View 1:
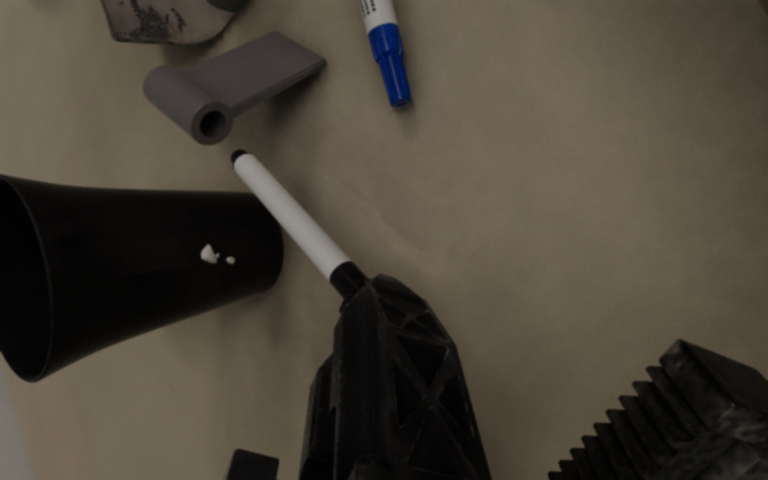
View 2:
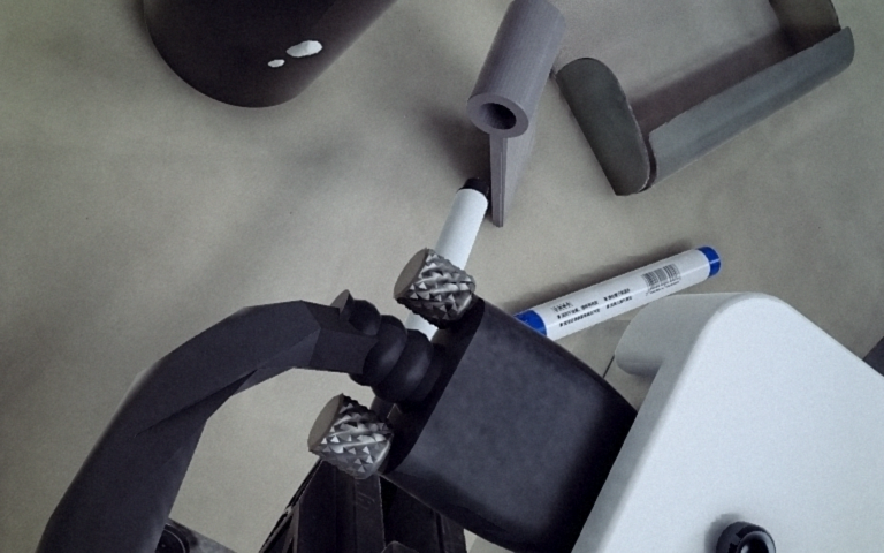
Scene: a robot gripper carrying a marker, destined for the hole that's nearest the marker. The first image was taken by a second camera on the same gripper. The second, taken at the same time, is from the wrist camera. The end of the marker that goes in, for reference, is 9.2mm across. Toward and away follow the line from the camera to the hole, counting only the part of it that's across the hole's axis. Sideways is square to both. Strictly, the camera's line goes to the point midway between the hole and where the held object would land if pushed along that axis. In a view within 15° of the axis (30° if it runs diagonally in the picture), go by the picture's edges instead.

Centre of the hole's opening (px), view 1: (212, 124)
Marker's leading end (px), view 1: (238, 157)
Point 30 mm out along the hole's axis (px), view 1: (254, 156)
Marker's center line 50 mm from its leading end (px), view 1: (306, 232)
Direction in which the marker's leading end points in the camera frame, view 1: [-0.60, -0.59, 0.54]
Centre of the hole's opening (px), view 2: (497, 116)
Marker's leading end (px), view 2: (476, 186)
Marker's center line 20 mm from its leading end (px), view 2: (456, 240)
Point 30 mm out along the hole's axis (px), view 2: (465, 196)
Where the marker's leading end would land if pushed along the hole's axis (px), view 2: (508, 105)
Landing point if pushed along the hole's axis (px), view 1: (197, 124)
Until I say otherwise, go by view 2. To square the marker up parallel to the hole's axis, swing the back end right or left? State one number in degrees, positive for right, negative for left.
-0.4
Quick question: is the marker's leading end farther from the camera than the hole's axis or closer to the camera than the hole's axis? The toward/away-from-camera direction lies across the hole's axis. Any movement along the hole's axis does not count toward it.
Closer
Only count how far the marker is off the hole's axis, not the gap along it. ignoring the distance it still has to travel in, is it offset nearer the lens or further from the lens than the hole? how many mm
nearer the lens, 7 mm
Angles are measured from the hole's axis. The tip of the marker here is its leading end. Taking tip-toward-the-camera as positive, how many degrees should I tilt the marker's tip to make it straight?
8.6 degrees
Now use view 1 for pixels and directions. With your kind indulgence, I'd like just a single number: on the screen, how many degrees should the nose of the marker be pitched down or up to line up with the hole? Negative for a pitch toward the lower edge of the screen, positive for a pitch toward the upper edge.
-6.3°
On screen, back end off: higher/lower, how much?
Lower, 6.3°
